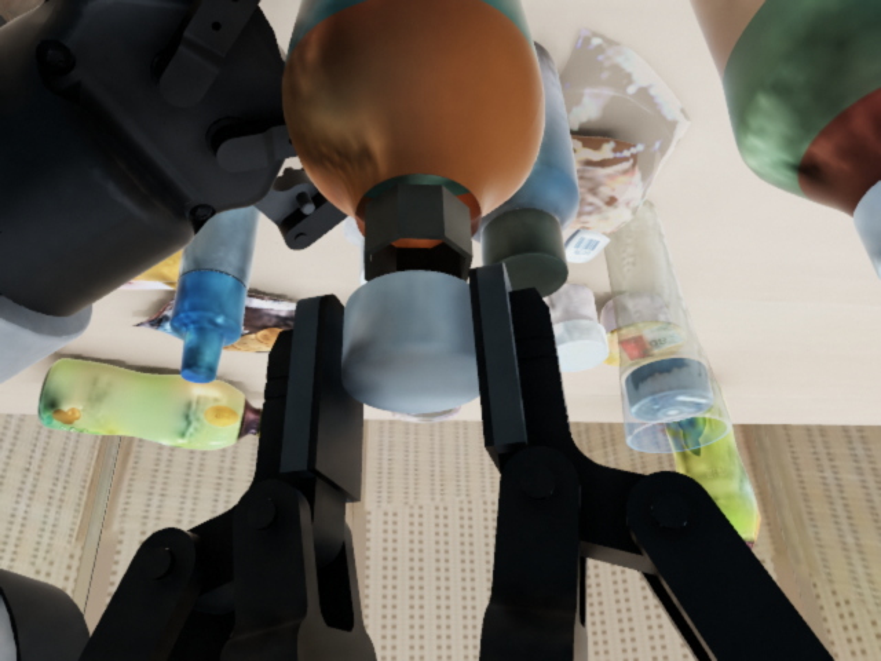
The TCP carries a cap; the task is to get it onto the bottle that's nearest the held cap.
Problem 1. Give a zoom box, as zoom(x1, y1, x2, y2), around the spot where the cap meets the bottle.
zoom(330, 150, 570, 390)
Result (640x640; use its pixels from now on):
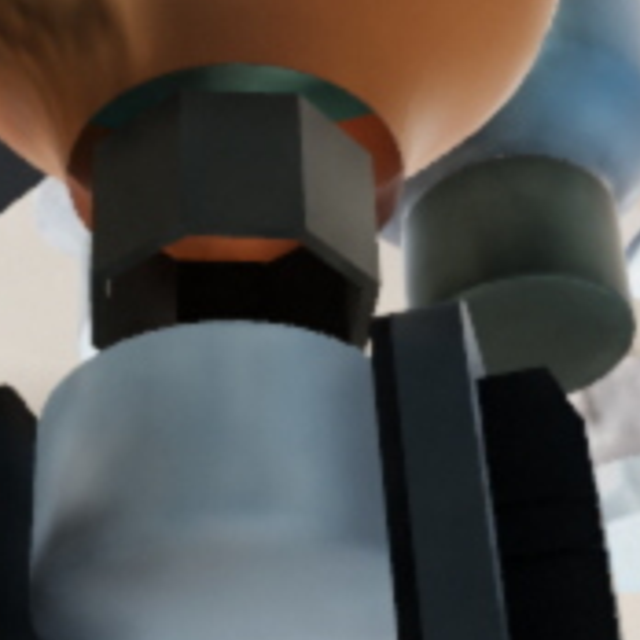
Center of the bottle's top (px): (232, 316)
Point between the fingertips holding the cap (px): (219, 481)
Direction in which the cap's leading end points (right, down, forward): [-0.04, -0.85, 0.52]
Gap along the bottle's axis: 9.0 mm
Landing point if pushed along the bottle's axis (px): (226, 334)
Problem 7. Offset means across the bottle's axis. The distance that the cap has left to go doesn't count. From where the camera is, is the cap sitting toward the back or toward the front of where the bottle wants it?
back
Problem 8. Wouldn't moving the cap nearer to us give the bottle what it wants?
Yes
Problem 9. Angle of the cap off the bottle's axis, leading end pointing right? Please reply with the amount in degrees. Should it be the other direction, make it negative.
0
